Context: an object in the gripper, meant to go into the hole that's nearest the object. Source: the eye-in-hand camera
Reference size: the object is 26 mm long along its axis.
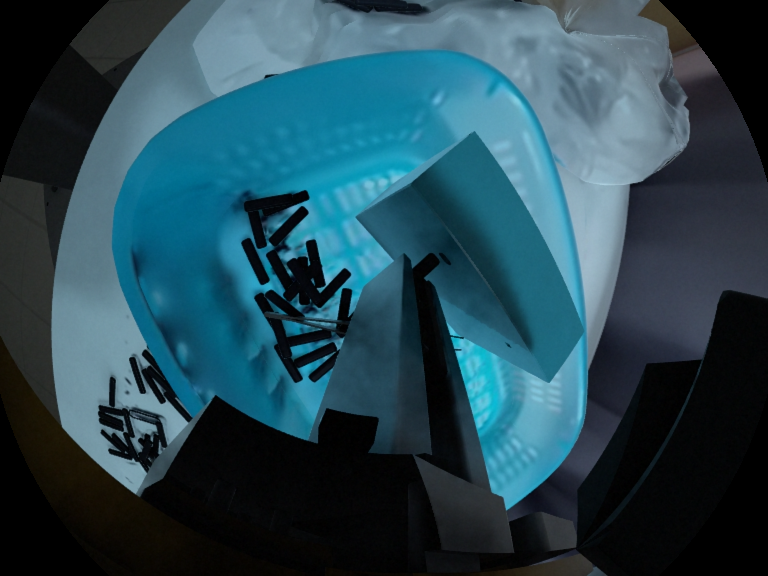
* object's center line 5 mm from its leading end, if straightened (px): (427, 266)
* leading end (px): (436, 256)
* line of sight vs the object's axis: 86°
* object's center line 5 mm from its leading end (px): (426, 266)
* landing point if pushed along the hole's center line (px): (439, 253)
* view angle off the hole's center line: 70°
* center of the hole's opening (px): (445, 258)
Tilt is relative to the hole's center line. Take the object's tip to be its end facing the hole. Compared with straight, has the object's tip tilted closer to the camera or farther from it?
Closer to the camera.
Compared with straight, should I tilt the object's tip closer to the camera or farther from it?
Farther from the camera.
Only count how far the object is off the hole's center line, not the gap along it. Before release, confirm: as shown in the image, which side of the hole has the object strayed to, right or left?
Left
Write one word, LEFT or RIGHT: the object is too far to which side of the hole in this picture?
LEFT
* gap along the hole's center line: 0.15 cm
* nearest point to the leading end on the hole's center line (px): (442, 261)
